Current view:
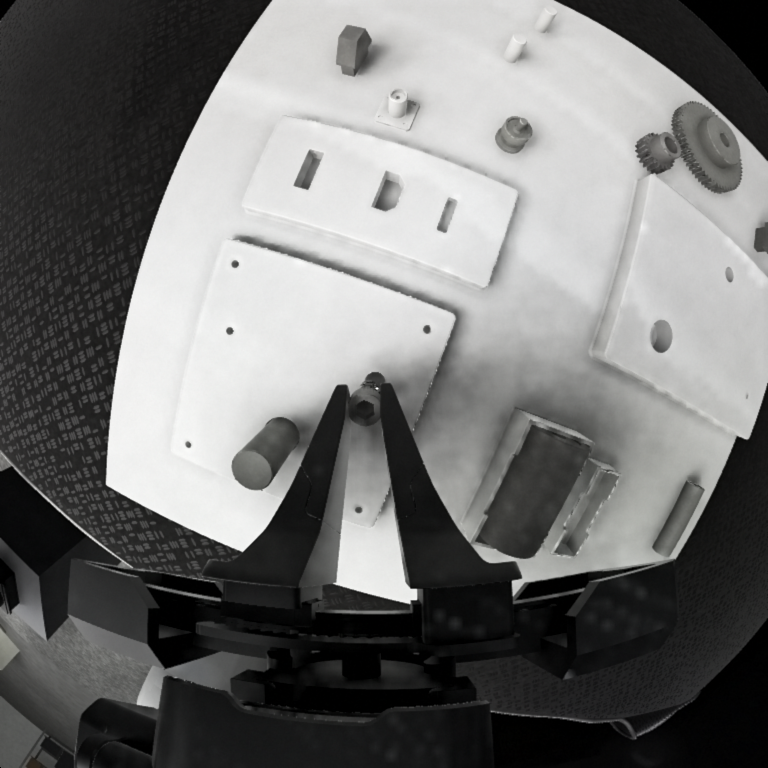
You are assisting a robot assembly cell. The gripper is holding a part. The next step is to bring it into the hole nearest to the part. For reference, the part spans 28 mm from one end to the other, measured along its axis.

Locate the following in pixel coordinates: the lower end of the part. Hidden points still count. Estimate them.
(369, 388)
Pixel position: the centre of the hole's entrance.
(375, 382)
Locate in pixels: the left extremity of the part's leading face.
(359, 388)
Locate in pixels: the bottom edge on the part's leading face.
(369, 398)
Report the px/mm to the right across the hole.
2.3
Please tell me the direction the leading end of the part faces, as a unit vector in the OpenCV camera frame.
[0.02, -0.26, 0.97]
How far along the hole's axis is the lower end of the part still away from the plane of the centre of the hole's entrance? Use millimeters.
Unclear when looking along the axis: roughly 0 to 14 mm. A side view would help.
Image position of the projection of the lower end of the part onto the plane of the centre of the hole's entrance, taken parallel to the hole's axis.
(369, 388)
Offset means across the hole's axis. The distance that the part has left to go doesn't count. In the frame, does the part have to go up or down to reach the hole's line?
It has to go up in the frame.
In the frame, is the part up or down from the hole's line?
It's down from the line in the frame.
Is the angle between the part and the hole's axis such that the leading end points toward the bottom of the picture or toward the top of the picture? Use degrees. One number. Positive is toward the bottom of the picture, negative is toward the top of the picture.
-5
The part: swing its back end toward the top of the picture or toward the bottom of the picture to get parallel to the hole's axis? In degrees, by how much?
up, 5°
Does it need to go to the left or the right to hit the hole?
right
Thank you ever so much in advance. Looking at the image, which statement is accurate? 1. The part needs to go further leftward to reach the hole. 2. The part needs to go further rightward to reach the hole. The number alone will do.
2
